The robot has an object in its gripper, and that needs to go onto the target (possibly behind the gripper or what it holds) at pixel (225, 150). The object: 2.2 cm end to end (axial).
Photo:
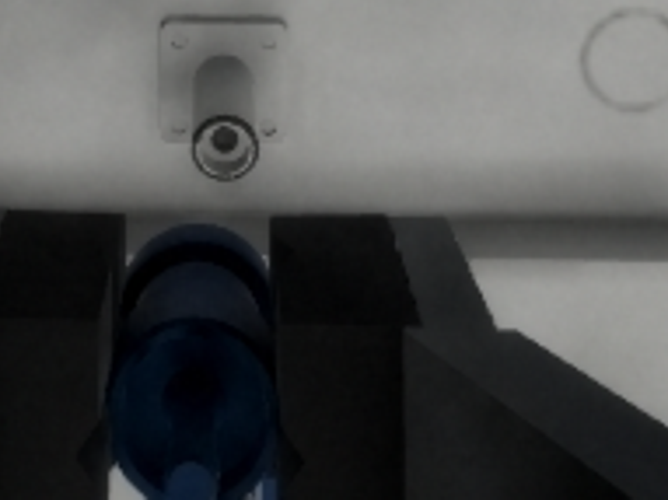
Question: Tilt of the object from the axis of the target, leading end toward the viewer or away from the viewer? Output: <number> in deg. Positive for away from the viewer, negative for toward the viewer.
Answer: 13

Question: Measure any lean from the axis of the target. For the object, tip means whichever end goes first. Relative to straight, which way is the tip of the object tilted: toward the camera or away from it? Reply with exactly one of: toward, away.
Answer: away

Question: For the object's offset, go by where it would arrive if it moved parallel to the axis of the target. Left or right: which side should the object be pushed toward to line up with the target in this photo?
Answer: right

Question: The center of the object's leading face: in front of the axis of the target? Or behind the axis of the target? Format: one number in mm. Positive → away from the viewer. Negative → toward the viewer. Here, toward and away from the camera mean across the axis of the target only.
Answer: -4

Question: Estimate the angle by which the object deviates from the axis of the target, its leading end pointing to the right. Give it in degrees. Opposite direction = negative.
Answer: 1

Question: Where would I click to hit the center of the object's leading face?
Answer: (197, 306)

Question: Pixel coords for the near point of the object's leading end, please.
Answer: (198, 219)

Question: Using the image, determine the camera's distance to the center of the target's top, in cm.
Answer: 13.1 cm

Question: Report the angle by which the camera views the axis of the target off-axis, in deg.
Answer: 32

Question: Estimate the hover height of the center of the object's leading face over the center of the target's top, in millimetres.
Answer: 30

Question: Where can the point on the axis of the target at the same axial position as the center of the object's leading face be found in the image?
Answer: (229, 350)

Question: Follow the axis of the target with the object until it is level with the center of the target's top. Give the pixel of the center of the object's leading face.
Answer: (201, 117)

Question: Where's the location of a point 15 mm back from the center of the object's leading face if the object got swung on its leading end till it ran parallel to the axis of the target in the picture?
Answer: (194, 460)

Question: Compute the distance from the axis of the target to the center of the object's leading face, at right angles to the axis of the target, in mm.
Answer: 5
